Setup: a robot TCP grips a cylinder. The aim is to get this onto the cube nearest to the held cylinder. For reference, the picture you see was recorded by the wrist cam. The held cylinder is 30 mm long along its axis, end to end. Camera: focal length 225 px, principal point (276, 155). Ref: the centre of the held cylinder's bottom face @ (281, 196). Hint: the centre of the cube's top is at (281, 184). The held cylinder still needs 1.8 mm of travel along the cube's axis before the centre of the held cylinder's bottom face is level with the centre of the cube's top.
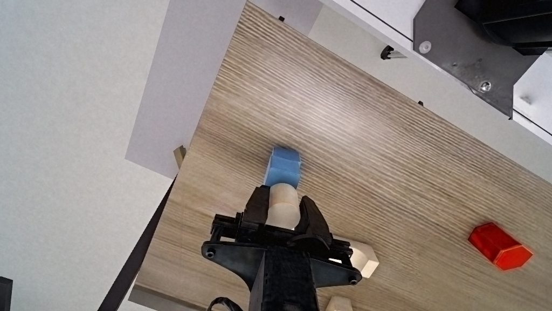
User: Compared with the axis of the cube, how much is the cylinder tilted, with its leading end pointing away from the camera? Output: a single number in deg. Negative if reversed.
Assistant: -2

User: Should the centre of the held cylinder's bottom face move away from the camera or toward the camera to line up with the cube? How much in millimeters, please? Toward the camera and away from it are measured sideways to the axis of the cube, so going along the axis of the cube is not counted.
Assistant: 11 mm toward

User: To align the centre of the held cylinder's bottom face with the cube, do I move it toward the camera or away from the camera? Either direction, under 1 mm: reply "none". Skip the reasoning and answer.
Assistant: toward

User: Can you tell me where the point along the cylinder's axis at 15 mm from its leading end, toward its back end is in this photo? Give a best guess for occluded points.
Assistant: (282, 206)

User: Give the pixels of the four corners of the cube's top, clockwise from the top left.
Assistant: (269, 167), (301, 175), (292, 201), (261, 193)

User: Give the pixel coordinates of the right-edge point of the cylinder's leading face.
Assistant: (297, 195)

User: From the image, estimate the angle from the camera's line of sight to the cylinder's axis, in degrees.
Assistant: 35

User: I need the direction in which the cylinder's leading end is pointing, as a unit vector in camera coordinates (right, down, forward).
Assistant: [0.00, -0.42, 0.91]

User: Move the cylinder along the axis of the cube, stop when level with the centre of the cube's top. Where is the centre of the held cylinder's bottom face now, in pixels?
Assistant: (281, 195)

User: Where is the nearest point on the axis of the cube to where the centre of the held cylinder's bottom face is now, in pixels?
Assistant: (281, 185)
